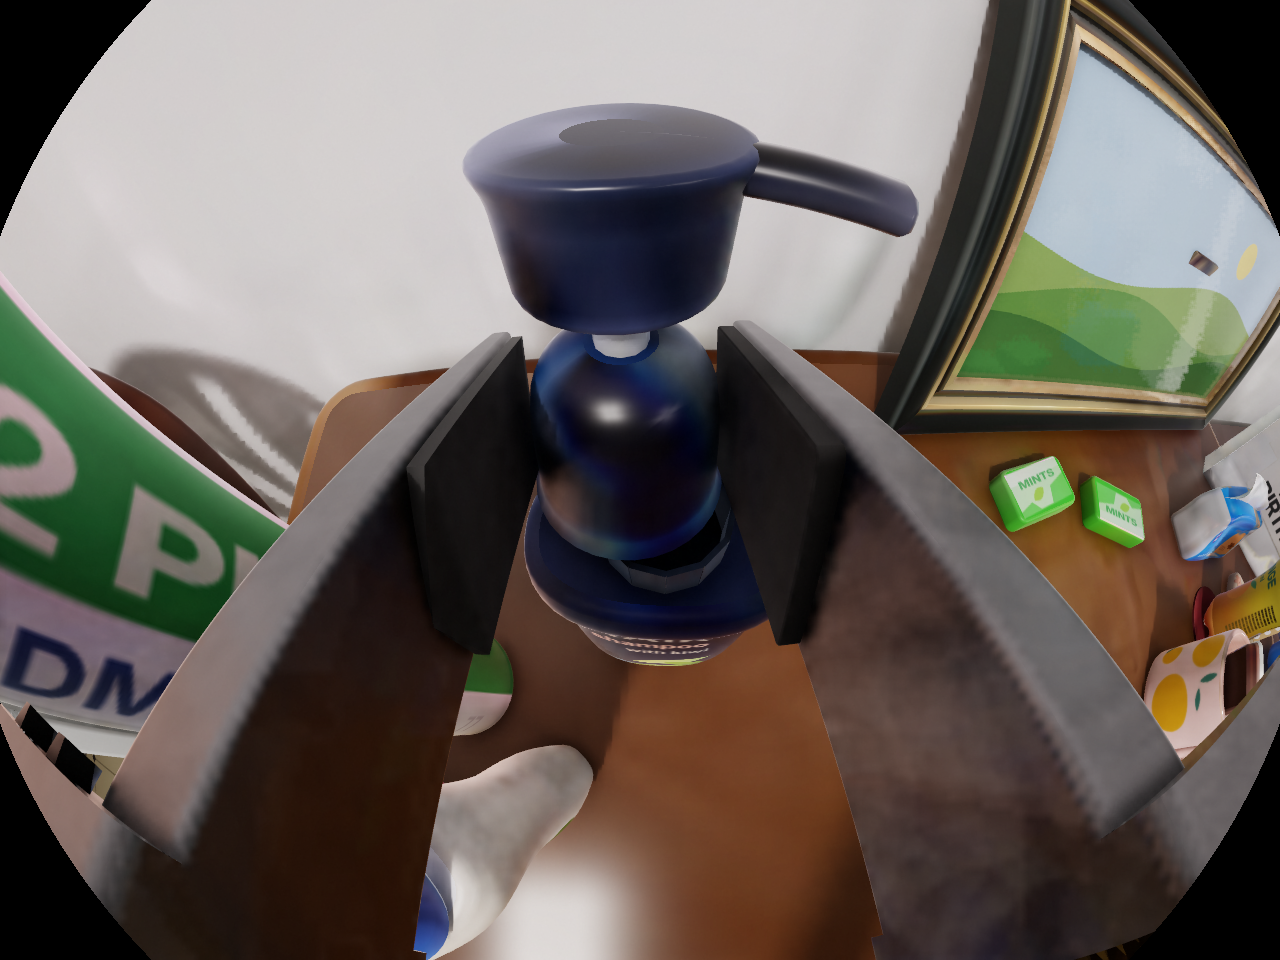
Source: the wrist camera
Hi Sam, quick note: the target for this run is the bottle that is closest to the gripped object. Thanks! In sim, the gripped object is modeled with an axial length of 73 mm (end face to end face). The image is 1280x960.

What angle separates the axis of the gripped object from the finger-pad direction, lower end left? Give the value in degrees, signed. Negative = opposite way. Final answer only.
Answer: 0
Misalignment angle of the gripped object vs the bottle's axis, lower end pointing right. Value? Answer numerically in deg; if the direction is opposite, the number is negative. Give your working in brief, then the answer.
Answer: Lower end at (628, 473)
50 mm back along its center line: (618, 283)
If it were straight, that would be at (608, 305)
The difference has a component of 10.2 px right
At about 7.25 px/mm, that's 10.2 / 7.25 = 1.4 mm
Its rear end leans asin(1.4 / 50) = 2° that way, so its lower end points left
=> -2
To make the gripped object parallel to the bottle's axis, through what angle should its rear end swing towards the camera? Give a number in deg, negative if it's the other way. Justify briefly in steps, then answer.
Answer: Lower end at (628, 473)
50 mm back along its center line: (618, 283)
If it were straight, that would be at (608, 305)
The difference has a component of 21.9 px farther from the camera
At about 4.66 px/mm, that's 21.9 / 4.66 = 4.7 mm
Its rear end leans asin(4.7 / 50) = 5° that way, so its lower end points closer to the camera
=> +5
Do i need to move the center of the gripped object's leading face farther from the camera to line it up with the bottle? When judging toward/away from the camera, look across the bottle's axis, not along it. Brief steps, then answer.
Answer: Lower end at (628, 473), bottle at (665, 506)
Gap along the axis ≈ 2.9 mm
Pushed straight on, it lands at (629, 479)
Its miss has a component of 29.4 px farther from the camera
Scale that way ≈ 4.04 px/mm
Offset = 29.4 / 4.04 = 7.3 mm
=> No
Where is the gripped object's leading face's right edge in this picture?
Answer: (721, 470)
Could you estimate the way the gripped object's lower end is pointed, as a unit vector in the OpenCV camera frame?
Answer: [0.01, 0.52, 0.85]
